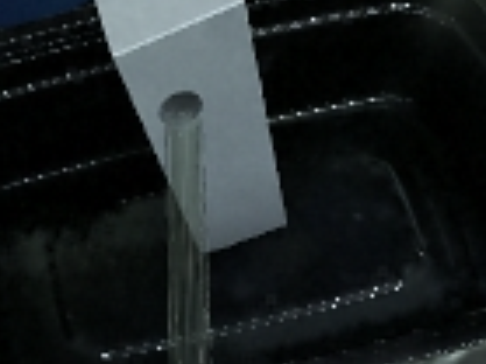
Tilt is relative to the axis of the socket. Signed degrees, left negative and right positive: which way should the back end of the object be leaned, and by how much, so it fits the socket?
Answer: +14°
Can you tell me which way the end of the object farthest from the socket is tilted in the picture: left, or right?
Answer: Left
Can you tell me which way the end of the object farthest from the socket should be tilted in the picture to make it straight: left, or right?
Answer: Right
